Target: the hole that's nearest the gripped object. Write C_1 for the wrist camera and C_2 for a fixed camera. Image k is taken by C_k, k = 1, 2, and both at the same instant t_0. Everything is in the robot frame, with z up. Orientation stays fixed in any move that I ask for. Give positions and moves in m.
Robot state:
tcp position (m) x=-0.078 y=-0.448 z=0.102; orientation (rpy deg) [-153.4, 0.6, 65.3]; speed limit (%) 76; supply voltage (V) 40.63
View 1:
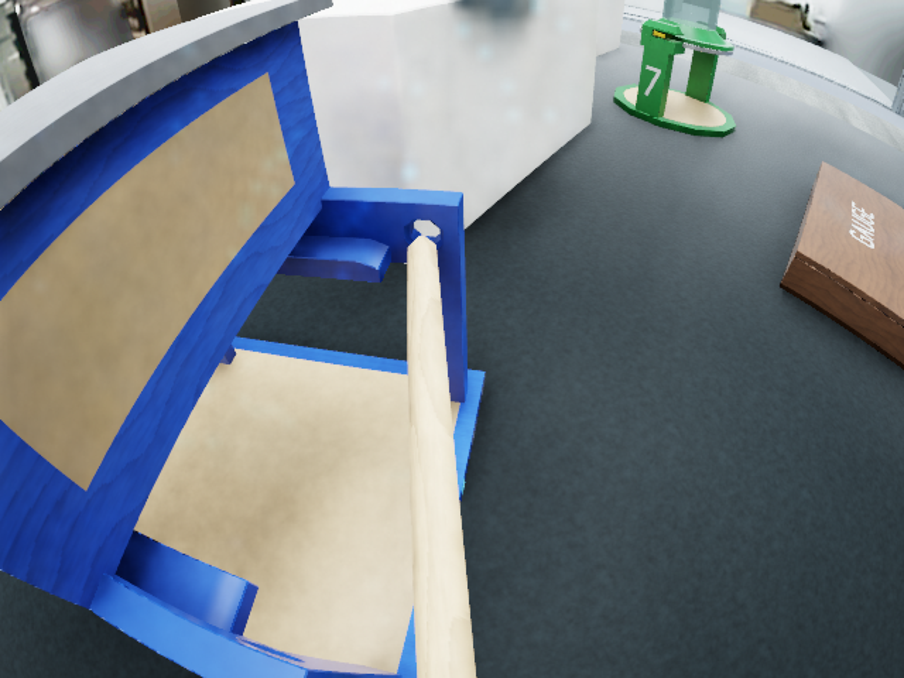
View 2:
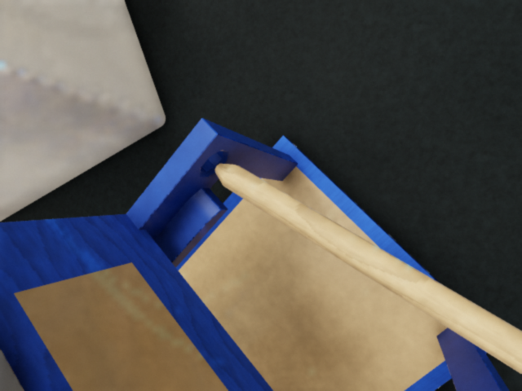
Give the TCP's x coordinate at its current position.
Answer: -0.078 m
